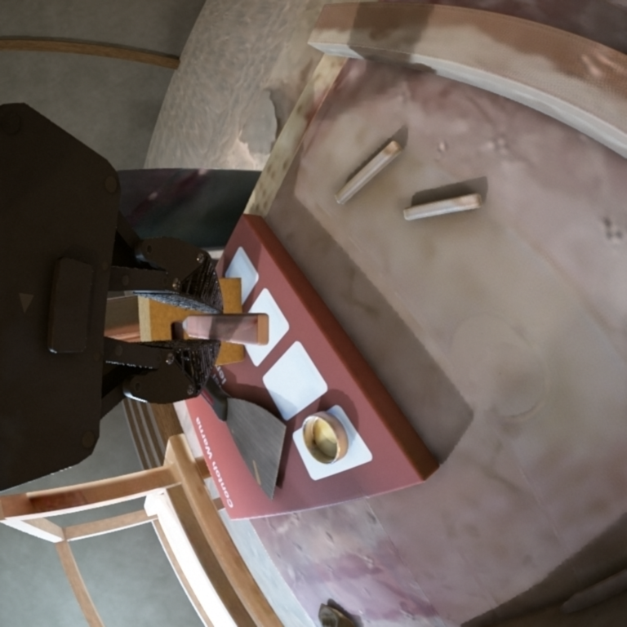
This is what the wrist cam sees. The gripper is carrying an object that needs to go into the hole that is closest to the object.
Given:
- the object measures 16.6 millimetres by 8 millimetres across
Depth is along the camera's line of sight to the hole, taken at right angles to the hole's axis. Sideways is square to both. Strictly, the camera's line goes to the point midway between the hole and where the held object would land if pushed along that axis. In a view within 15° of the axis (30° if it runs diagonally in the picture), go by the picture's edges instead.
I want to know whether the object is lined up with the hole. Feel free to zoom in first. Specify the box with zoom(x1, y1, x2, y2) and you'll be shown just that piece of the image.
zoom(140, 260, 240, 360)
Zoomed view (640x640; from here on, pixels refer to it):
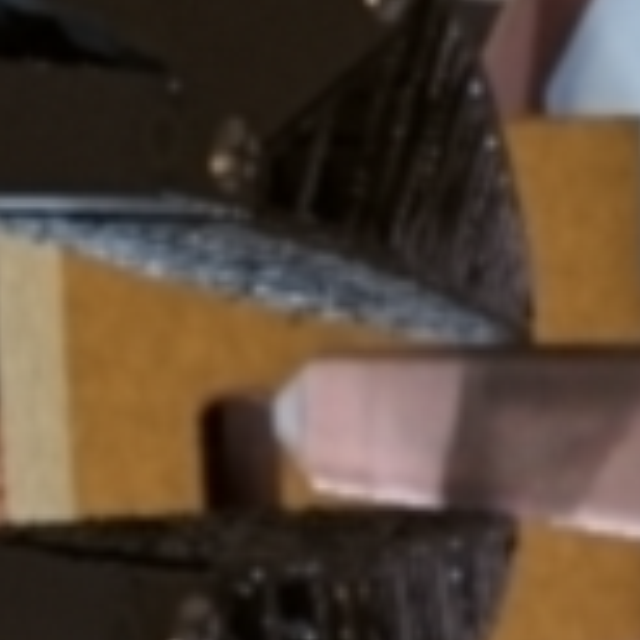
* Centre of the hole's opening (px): (241, 469)
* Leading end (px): (278, 414)
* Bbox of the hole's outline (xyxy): [199, 395, 281, 544]
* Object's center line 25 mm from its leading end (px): (347, 419)
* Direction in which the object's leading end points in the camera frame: [-0.67, 0.01, 0.74]
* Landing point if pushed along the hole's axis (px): (243, 403)
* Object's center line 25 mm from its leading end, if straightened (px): (349, 437)
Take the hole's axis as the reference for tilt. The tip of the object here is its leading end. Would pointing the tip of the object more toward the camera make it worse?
No
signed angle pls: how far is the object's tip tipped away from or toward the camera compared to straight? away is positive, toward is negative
+2°
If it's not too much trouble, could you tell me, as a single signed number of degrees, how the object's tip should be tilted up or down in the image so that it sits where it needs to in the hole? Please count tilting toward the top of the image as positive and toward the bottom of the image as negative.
+4°
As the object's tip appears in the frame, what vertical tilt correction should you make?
Tip tilted up
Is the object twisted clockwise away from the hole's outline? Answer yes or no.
Yes
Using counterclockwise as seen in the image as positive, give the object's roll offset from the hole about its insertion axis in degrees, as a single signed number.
-5
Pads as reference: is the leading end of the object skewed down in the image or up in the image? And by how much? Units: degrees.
0°
